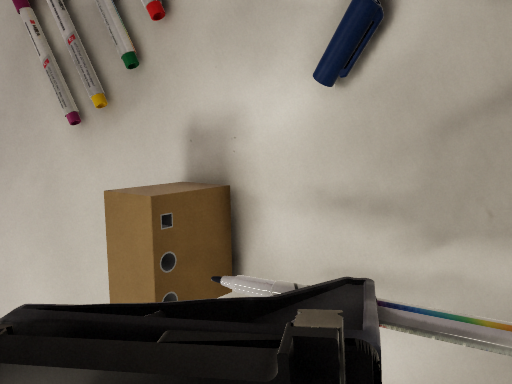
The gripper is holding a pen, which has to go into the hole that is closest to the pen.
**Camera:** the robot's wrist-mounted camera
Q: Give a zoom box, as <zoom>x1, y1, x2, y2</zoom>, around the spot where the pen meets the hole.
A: <zoom>120, 200, 270, 350</zoom>
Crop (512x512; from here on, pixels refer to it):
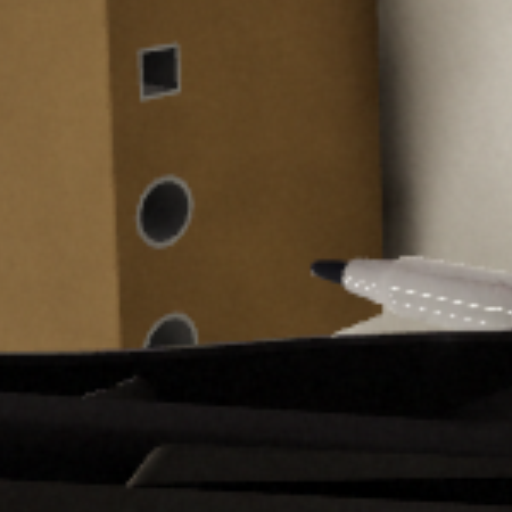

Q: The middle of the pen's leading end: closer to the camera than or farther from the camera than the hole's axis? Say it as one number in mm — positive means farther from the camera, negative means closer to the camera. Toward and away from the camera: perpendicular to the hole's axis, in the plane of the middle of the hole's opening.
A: +1.5

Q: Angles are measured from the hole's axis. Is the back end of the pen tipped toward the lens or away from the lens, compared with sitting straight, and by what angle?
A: Away from the lens, 6°

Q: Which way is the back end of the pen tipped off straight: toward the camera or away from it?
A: The back end is tipped away from the camera.

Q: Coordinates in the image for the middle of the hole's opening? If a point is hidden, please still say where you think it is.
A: (165, 211)

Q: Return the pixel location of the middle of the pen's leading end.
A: (312, 266)

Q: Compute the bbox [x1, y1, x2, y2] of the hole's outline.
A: [140, 181, 188, 241]

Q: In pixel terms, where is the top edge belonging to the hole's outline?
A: (173, 182)

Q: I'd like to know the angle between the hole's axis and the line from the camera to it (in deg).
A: 42 degrees

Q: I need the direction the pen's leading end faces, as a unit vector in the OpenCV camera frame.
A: [-0.84, -0.06, 0.54]

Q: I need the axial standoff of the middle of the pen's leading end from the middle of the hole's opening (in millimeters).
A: 31.0 mm

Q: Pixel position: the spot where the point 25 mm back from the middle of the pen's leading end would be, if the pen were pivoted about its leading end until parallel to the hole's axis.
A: (449, 303)

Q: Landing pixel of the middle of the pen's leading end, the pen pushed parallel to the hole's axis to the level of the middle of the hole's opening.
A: (167, 228)
